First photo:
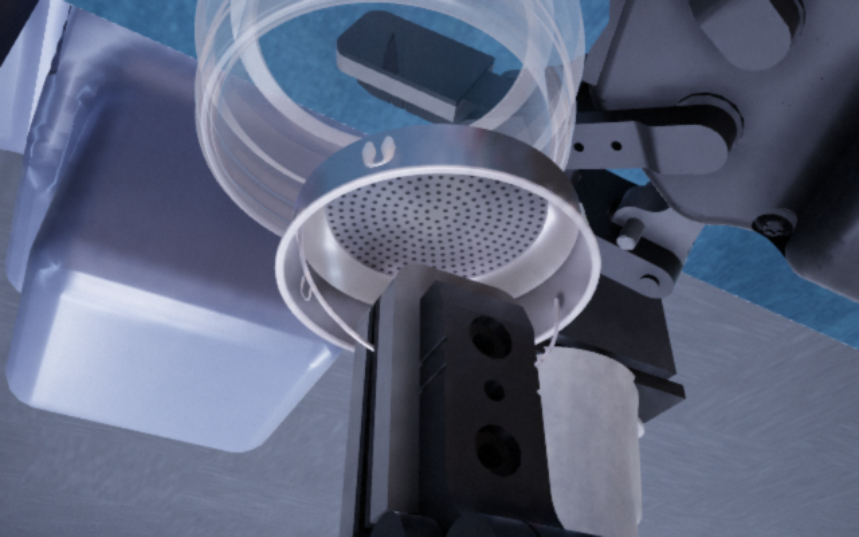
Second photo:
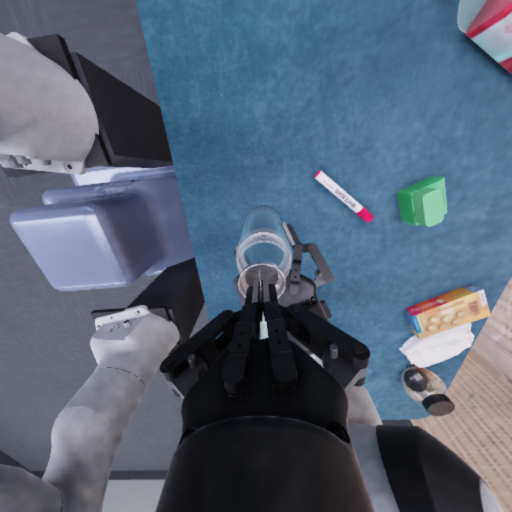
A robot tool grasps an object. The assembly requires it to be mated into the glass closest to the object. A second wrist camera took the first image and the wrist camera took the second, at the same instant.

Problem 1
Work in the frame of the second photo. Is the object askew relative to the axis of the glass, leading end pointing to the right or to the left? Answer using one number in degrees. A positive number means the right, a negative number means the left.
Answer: -1
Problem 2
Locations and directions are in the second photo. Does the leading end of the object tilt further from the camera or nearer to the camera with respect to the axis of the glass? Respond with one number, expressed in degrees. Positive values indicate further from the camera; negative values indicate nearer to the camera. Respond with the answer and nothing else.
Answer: -1
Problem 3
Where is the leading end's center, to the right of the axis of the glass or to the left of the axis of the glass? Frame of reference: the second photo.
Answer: Left
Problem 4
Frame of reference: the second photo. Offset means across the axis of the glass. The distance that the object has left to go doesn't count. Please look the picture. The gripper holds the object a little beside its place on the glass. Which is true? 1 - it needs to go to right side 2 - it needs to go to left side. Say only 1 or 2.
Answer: 1
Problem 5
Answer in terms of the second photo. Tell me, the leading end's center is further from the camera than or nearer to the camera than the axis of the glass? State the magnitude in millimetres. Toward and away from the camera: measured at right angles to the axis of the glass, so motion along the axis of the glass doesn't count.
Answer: Further, 12 mm
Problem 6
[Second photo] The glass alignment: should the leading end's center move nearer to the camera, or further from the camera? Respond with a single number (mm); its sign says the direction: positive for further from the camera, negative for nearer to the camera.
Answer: -12
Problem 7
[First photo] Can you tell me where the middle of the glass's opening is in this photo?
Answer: (384, 152)
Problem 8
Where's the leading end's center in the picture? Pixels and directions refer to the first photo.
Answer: (436, 214)
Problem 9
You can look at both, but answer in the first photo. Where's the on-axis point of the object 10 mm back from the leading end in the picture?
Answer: (437, 260)
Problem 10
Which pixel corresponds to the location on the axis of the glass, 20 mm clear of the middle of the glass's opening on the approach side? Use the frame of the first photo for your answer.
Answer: (377, 245)
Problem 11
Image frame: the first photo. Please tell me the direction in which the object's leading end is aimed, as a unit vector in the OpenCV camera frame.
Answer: [-0.01, -0.79, 0.62]
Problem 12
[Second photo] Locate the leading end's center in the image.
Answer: (261, 277)
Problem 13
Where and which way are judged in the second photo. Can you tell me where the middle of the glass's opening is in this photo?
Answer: (263, 265)
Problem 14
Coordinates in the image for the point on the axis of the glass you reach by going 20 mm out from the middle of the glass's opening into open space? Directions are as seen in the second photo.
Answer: (264, 274)
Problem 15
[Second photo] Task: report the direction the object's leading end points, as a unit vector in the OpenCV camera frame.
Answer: [0.01, -0.44, 0.90]
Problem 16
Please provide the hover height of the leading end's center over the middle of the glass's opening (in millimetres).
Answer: 6 mm
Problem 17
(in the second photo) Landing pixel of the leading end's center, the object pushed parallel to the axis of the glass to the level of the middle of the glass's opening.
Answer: (261, 274)
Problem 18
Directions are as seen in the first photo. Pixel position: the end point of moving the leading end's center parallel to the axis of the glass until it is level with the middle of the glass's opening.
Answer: (436, 190)
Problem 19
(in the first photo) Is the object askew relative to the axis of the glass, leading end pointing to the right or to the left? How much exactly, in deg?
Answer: Left, 2°
